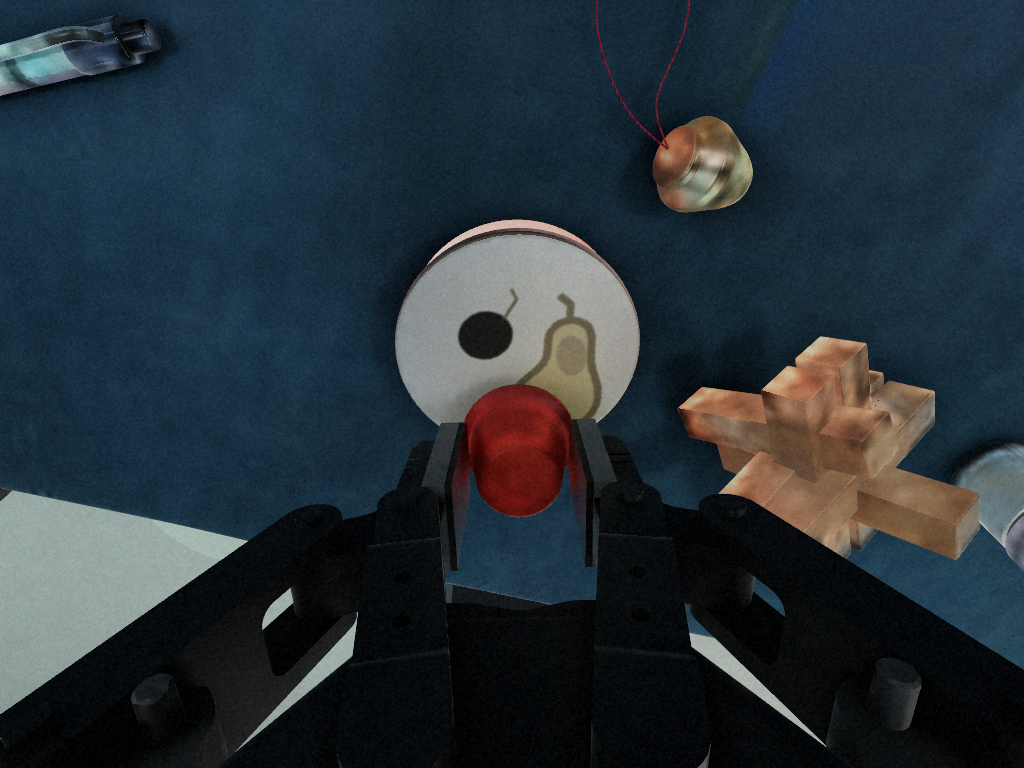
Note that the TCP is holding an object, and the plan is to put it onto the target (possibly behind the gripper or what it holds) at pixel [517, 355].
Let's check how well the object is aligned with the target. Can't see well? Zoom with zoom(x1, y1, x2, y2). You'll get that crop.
zoom(300, 160, 790, 650)
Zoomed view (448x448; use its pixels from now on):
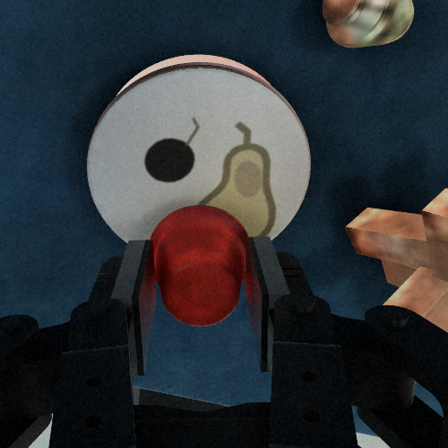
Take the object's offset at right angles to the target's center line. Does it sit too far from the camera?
Yes.
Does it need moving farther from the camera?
No.
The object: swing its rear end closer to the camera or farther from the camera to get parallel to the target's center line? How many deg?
Farther, 11°
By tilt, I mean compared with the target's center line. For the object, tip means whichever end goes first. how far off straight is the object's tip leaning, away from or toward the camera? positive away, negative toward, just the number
+11°
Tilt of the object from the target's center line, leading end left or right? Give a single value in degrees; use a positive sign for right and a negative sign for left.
1
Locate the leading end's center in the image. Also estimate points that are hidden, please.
[199, 253]
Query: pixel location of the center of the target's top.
[199, 178]
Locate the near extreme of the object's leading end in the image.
[197, 204]
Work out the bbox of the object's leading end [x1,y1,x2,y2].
[148, 204, 251, 299]
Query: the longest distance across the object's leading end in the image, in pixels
104 px
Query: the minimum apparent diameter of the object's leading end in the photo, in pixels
94 px
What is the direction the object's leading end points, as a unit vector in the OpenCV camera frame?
[0.00, -0.34, 0.94]
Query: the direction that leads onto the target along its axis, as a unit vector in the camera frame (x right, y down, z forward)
[-0.02, -0.51, 0.86]
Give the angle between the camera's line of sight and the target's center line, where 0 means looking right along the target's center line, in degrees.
28°
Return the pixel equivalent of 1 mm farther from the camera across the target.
2.8
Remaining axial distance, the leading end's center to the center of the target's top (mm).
10.5 mm
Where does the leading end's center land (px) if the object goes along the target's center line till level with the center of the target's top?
[198, 235]
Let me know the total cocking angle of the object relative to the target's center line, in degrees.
11°
